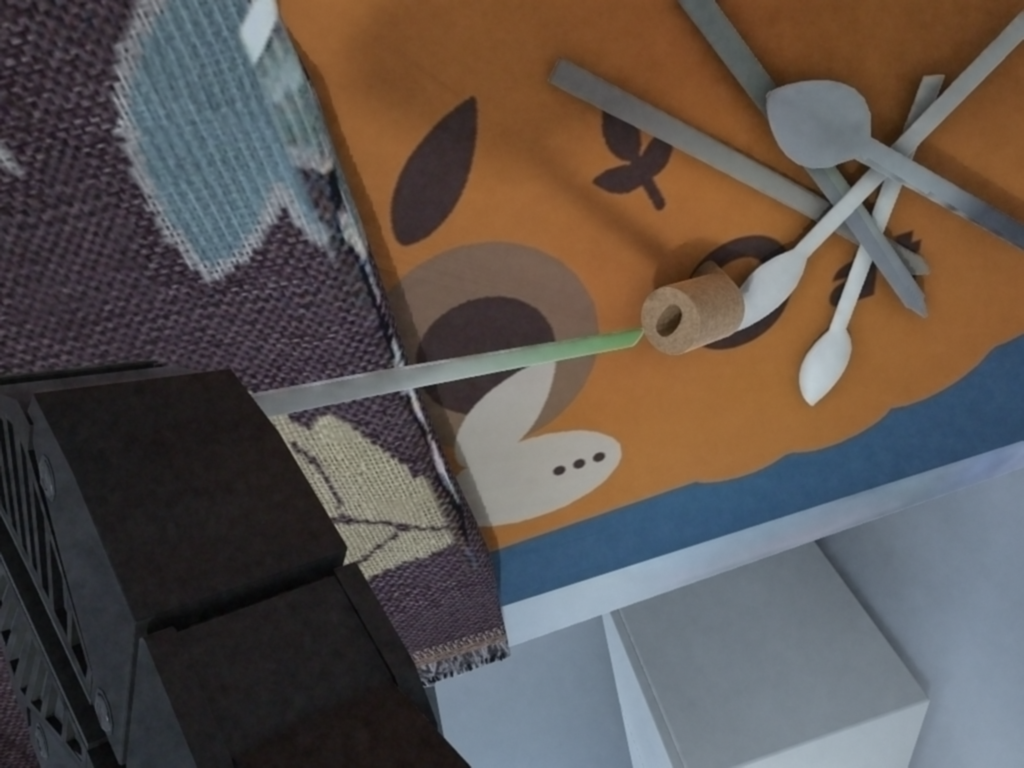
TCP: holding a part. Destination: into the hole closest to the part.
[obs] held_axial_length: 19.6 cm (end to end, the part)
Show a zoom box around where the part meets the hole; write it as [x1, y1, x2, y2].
[570, 250, 730, 410]
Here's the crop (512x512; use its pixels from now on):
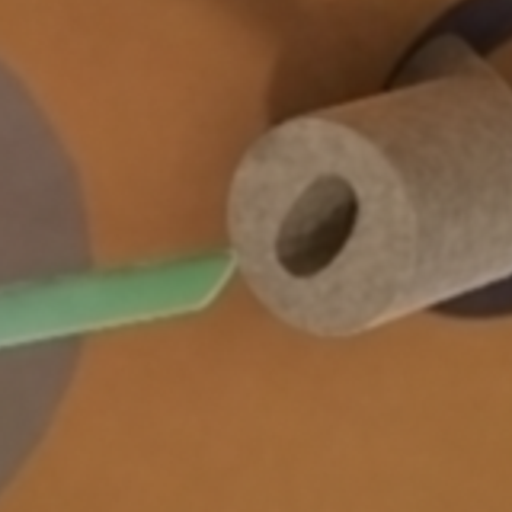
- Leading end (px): (214, 279)
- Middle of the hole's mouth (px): (316, 227)
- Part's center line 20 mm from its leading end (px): (108, 299)
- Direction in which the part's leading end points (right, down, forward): [0.67, -0.15, 0.73]
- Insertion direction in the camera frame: [0.72, -0.24, 0.65]

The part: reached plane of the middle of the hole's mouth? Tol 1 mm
No
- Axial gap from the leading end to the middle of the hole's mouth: 22.3 mm
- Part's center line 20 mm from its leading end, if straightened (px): (97, 318)
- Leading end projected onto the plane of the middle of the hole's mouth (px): (333, 241)

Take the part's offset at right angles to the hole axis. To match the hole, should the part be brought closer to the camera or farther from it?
Farther

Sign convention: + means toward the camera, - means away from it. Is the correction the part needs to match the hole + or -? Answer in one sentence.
The correction is -.

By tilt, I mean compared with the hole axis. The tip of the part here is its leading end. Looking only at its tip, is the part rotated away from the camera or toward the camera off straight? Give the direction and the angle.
Away from the camera, 6°

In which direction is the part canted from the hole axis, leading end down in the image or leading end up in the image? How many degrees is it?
4 deg down
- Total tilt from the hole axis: 8 deg
